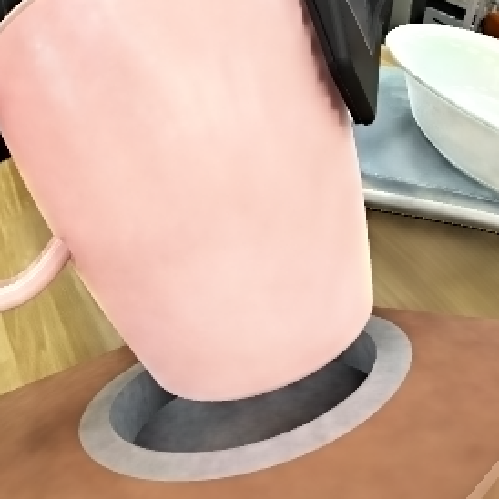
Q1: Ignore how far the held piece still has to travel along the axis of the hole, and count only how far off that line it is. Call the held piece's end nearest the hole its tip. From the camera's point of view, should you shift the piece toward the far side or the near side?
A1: The near side
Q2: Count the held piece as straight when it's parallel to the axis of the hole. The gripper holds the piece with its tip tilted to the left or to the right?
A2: The tip is tilted to the right.
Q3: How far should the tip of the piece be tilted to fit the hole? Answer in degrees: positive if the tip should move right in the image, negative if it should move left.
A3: -6°
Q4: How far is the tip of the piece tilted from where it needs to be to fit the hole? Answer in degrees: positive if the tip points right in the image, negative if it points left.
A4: +6°
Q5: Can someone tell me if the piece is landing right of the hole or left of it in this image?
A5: It's landing right of it.
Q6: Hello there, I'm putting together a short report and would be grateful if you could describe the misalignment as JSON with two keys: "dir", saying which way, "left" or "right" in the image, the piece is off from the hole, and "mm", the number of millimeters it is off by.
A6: {"dir": "right", "mm": 6.5}
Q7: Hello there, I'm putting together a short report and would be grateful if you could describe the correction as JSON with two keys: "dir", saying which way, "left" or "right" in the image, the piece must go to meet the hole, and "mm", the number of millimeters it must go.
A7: {"dir": "left", "mm": 6.5}
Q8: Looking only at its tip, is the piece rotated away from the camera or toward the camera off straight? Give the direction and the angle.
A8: Away from the camera, 8°
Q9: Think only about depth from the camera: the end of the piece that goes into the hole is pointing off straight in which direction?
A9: Away from the camera
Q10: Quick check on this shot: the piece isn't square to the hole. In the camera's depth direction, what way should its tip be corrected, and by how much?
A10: Toward the camera, 8°
